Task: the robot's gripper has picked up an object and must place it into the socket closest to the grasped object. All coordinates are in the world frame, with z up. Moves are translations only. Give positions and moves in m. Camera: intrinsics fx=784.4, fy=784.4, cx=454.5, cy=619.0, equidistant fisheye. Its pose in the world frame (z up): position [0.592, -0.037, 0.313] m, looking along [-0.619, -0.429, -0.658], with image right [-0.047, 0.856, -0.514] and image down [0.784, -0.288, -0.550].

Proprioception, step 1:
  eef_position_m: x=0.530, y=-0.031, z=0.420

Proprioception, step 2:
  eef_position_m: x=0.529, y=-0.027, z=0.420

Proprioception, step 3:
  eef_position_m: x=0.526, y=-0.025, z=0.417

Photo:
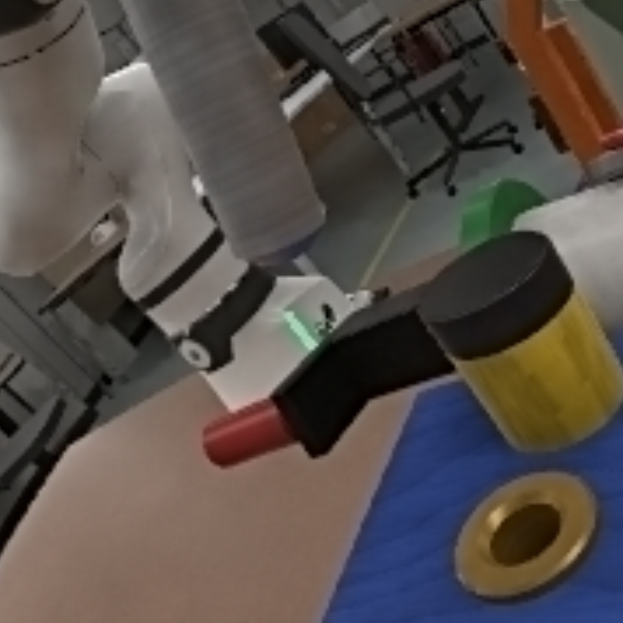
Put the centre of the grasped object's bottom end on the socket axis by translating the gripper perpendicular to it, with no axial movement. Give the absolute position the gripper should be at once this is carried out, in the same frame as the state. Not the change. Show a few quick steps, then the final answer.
Now at x=0.526, y=-0.025, z=0.417
Move by x=0.000, y=0.002, z=0.000
x: 0.526 + 0.000 = 0.526
y: -0.025 + 0.002 = -0.023
z: 0.417 + 0.000 = 0.417
Answer: x=0.526, y=-0.023, z=0.417
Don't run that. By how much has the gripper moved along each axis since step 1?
x=-0.004, y=0.006, z=-0.003
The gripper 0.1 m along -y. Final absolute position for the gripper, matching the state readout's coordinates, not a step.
x=0.526, y=-0.125, z=0.417
